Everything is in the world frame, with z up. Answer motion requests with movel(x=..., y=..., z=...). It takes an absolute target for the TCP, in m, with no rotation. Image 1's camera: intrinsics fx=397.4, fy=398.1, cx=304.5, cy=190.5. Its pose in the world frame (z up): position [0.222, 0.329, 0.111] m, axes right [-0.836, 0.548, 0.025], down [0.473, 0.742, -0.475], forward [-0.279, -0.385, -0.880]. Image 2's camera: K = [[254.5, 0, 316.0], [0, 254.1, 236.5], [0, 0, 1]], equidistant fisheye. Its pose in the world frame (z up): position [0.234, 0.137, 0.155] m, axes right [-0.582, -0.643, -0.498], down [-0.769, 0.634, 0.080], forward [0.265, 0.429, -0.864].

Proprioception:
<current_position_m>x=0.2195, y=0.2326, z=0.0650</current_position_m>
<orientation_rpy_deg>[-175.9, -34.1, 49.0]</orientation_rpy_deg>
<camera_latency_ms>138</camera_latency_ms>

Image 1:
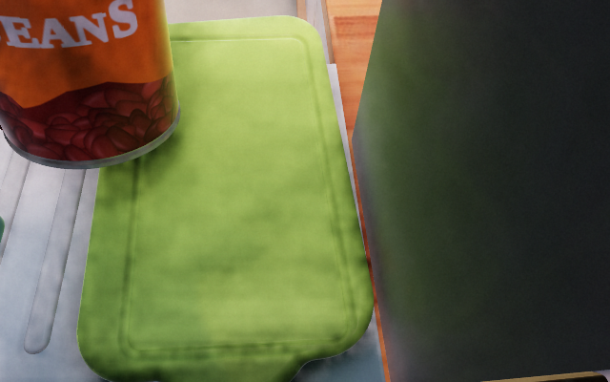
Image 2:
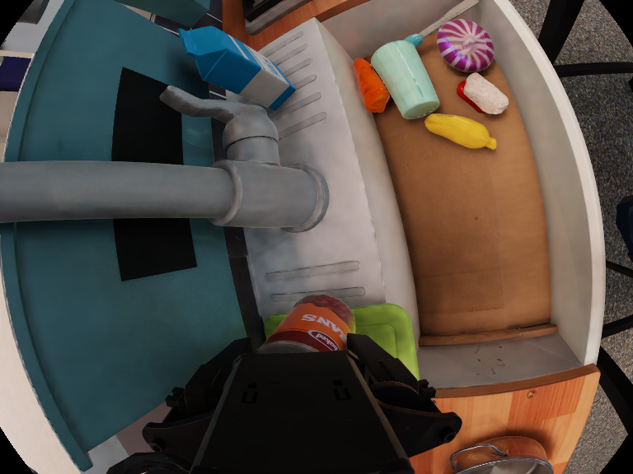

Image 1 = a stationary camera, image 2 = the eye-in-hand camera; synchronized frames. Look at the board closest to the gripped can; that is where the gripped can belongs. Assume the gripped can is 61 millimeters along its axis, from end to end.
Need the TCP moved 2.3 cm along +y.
movel(x=0.2195, y=0.2556, z=0.0650)
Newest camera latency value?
138 ms
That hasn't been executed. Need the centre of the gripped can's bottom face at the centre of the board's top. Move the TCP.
movel(x=0.1945, y=0.2576, z=0.0545)
